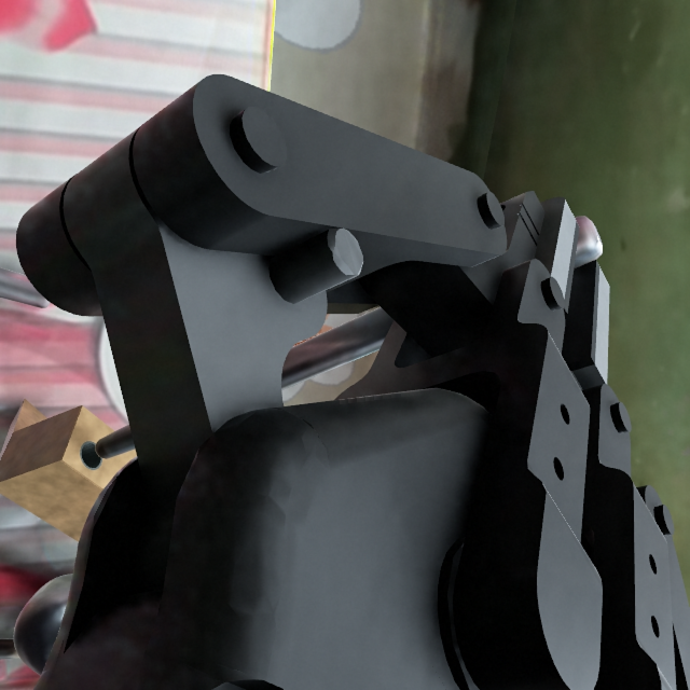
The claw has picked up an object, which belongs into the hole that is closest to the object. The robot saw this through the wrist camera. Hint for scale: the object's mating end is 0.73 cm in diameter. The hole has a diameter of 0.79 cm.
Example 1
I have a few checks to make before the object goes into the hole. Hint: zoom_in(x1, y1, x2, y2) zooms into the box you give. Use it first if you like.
zoom_in(70, 390, 180, 500)
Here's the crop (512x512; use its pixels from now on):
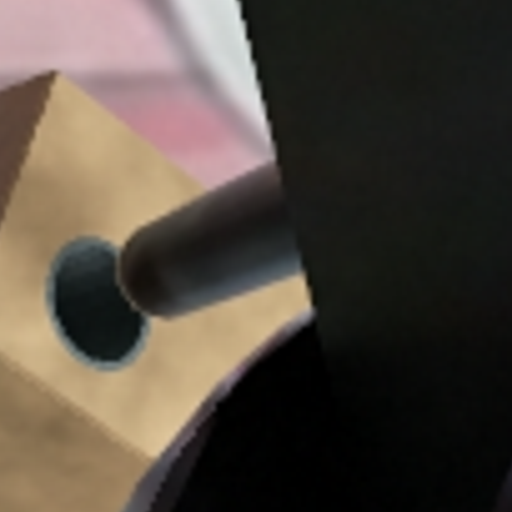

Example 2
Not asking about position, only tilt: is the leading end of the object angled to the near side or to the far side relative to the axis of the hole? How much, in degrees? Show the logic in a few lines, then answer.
If it were straight, the object would be seen about 47° from end-on
It's seen about 41° from end-on
Its tail end leans 47 - 41 = 6° to the near side, so its leading end points to the far side
Answer: 6 degrees to the far side

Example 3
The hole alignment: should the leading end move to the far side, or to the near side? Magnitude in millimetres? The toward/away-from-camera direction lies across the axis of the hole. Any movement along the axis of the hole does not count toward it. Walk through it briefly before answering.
Leading end at (149, 277), hole at (99, 303)
Gap along the axis ≈ 5.6 mm
Pushed straight in, it lands at (87, 299)
Its miss has a component of 10.1 px to the near side
Scale that way ≈ 11.08 px/mm
Offset = 10.1 / 11.08 = 0.9 mm
Answer: 0.9 mm to the far side

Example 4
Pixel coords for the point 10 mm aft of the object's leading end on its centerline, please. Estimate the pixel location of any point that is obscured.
(249, 233)

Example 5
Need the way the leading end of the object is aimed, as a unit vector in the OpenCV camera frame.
[-0.81, 0.35, 0.47]

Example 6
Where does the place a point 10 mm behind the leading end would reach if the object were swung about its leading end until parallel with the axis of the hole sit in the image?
(263, 236)
